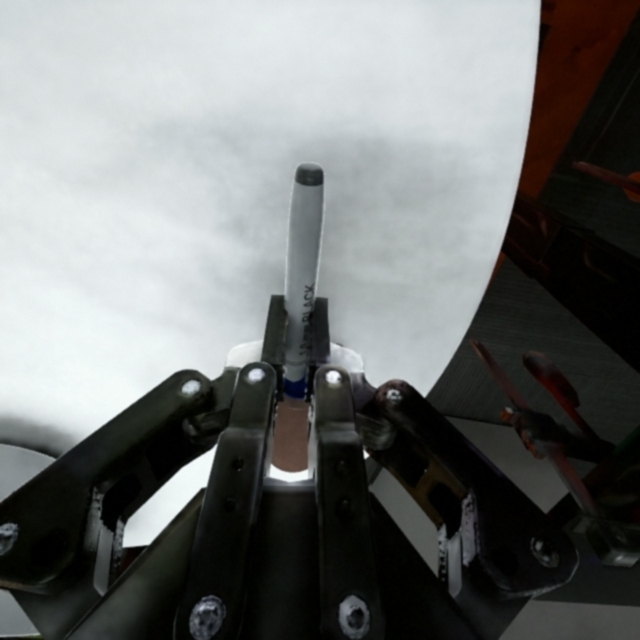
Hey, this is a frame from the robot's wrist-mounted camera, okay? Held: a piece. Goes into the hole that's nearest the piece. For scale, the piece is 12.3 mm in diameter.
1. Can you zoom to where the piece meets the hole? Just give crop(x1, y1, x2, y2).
crop(250, 290, 400, 440)
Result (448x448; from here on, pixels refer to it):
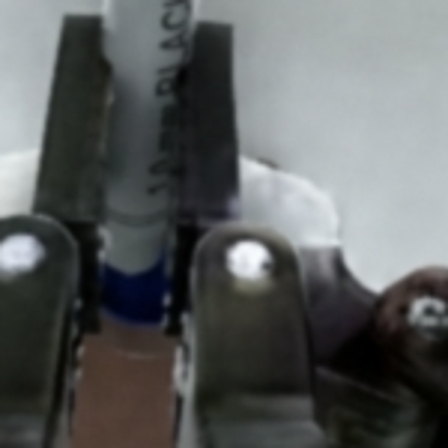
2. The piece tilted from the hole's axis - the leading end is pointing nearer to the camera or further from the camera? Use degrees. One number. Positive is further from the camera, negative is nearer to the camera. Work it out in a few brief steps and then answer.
If it were straight, the piece would be seen about 46° from end-on
It's seen about 35° from end-on
Its back end leans 46 - 35 = 11° nearer to the camera, so its leading end points further from the camera
Answer: 11
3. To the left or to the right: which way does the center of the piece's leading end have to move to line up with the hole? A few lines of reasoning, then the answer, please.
Leading end at (129, 272), hole at (147, 280)
Gap along the axis ≈ 1.9 mm
Pushed straight in, it lands at (129, 280)
Its miss has a component of 18.5 px to the left
Scale that way ≈ 6.18 px/mm
Offset = 18.5 / 6.18 = 3.0 mm
Answer: Right
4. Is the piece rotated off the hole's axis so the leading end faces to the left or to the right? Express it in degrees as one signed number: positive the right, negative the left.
0
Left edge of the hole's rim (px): (91, 275)
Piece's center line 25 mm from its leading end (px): (137, 171)
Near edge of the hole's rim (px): (144, 322)
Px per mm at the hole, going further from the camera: 4.4
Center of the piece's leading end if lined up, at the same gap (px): (148, 272)
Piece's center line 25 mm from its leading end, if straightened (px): (141, 149)
